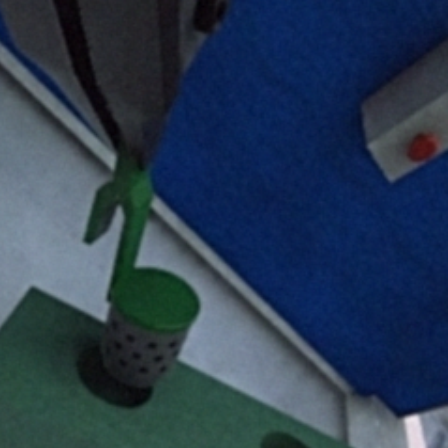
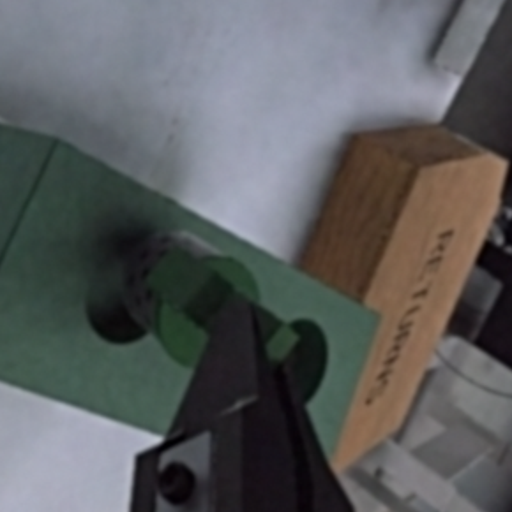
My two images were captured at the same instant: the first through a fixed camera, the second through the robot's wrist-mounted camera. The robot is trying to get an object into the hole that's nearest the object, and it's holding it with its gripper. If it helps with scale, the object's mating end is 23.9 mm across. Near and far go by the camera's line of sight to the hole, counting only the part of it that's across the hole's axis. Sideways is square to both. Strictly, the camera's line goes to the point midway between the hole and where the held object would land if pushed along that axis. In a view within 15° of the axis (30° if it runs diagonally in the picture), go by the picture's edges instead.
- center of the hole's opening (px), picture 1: (115, 375)
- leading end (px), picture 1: (134, 363)
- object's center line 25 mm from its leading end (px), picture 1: (154, 302)
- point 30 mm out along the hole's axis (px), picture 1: (159, 299)
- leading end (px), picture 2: (159, 273)
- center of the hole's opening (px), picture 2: (130, 290)
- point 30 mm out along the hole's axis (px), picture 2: (210, 326)
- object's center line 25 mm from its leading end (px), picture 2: (206, 309)
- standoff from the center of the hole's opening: 3 mm
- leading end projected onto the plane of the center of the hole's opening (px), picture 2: (153, 270)
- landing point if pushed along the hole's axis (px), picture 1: (131, 368)
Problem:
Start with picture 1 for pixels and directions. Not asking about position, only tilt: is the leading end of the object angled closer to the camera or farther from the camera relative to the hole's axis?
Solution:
farther
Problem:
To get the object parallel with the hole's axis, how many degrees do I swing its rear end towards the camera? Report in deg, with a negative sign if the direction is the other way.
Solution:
-10
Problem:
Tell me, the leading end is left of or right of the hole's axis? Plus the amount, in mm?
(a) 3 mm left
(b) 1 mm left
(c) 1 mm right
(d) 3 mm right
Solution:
d
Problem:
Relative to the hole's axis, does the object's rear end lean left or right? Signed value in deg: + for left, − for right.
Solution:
+9
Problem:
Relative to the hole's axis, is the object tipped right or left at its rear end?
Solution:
left
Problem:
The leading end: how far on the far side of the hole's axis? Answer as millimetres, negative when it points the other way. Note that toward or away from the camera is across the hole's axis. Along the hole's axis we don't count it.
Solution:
+7
